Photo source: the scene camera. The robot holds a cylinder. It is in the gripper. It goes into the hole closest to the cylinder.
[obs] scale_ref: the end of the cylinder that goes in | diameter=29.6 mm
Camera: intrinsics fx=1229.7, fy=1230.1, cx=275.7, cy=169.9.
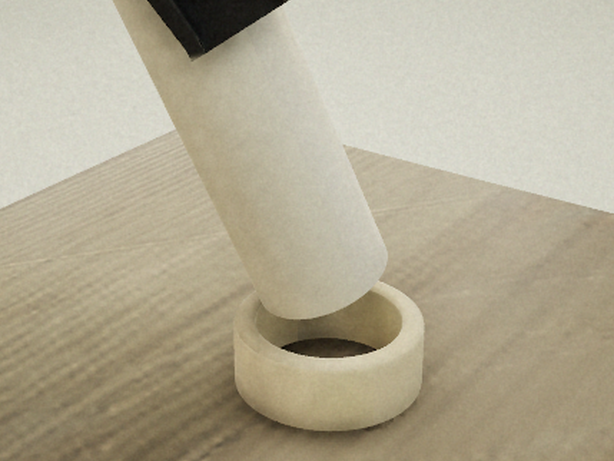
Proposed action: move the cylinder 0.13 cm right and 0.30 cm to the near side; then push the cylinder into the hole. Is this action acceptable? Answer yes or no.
No. Tilt the cylinder's top 21° right and 7° to the far side, pivoting on its bottom. Then make that move, and guide it straight in.
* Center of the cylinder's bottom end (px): (323, 274)
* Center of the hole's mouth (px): (328, 316)
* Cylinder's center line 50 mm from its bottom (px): (236, 81)
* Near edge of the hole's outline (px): (328, 356)
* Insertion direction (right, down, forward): [0.00, 0.92, 0.40]
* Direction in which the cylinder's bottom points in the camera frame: [0.36, 0.81, 0.47]
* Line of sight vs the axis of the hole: 59°
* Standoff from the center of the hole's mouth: 0.86 cm
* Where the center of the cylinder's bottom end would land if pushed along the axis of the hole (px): (322, 309)
